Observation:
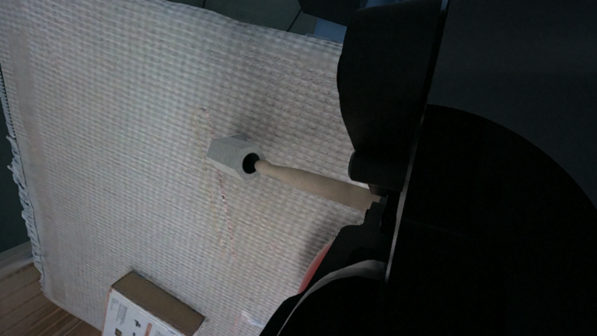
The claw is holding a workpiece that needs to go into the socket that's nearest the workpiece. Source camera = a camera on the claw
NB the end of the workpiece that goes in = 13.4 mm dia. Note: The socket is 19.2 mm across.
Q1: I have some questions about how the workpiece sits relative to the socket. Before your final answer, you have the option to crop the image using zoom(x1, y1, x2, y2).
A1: zoom(210, 110, 310, 210)
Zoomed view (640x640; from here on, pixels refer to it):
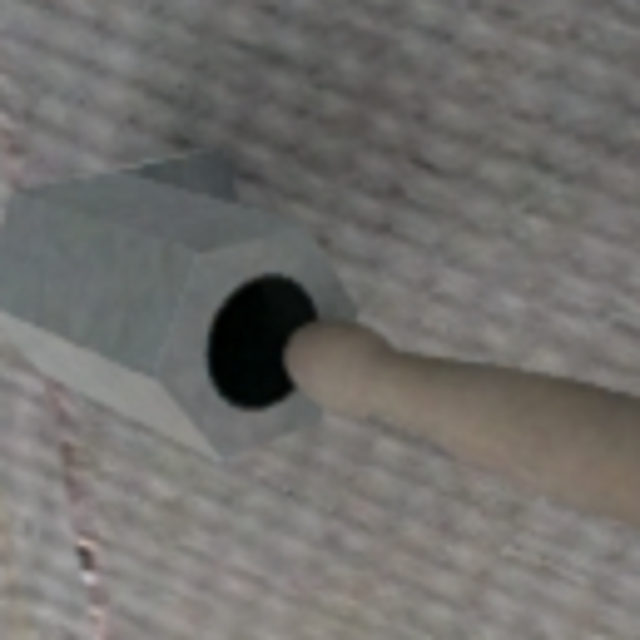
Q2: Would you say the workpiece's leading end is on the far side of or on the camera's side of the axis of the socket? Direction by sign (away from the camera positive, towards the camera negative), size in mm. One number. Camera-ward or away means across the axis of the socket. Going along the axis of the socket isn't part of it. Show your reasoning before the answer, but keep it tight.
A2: Leading end at (296, 349), socket at (264, 343)
Gap along the axis ≈ 0.8 mm
Pushed straight in, it lands at (293, 348)
Its miss has a component of 28.4 px away from the camera
Scale that way ≈ 5.2 px/mm
Offset = 28.4 / 5.2 = 5.5 mm
So: 5.5
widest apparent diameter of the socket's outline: 130 px
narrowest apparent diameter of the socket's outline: 100 px
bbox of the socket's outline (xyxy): [210, 279, 315, 405]
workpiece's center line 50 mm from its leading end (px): (553, 434)
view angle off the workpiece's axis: 42 deg
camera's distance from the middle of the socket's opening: 18.9 cm
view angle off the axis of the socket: 40 deg
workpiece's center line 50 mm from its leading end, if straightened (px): (547, 445)
